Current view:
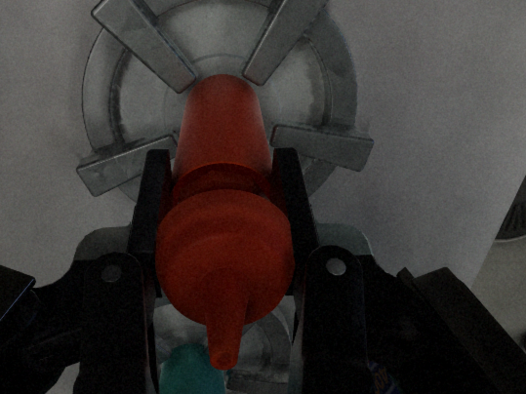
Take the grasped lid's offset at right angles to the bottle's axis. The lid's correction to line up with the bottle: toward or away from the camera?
Away
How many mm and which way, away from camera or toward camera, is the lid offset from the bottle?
3 mm toward the camera.
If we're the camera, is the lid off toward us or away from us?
toward us
